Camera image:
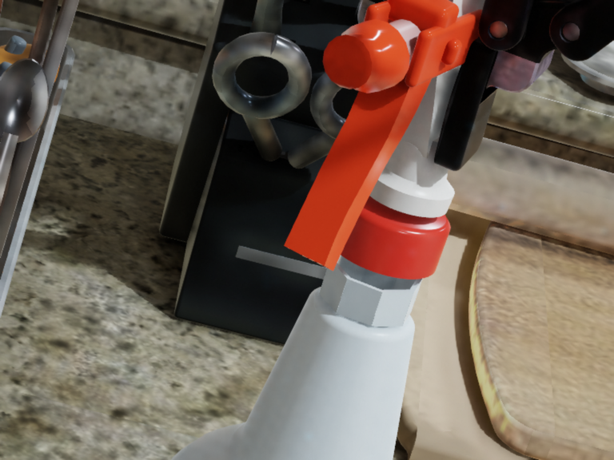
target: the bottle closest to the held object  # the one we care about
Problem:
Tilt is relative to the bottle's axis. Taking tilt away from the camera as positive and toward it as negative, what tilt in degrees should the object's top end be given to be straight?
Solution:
-2°

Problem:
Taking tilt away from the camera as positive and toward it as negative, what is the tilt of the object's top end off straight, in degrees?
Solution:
+2°

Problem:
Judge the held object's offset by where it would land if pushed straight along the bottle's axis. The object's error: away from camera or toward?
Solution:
Away from the camera.

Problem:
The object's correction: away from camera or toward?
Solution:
Toward the camera.

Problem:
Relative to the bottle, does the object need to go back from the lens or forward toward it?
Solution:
Forward toward the lens, 4.6 mm.
